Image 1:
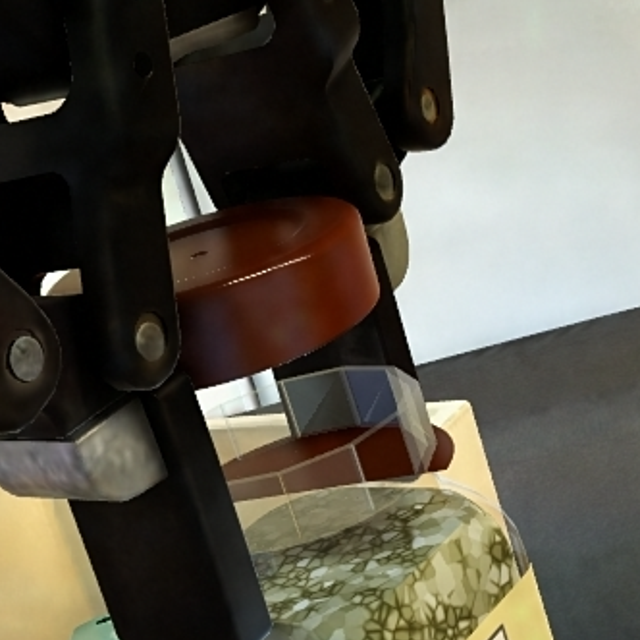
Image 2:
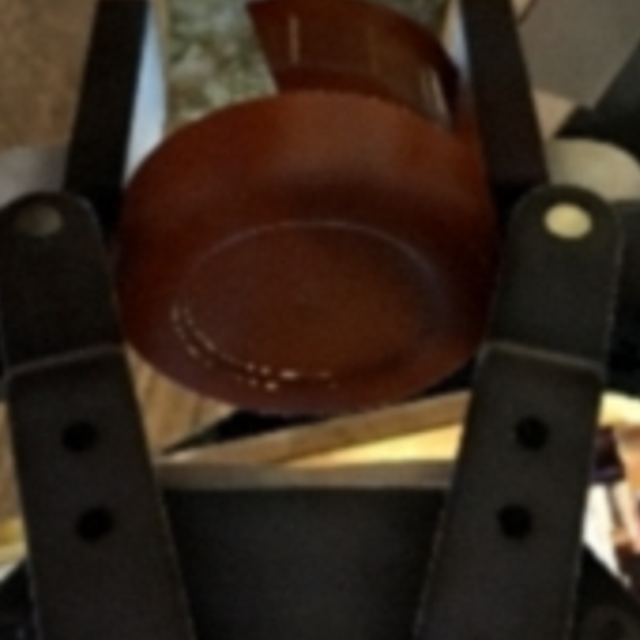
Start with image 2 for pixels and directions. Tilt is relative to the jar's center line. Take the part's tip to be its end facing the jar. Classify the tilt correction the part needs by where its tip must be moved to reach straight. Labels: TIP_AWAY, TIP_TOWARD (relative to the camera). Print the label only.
TIP_AWAY
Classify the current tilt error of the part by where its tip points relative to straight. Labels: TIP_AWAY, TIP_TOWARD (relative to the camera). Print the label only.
TIP_TOWARD
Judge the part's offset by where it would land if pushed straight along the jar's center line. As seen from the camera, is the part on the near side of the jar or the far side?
near
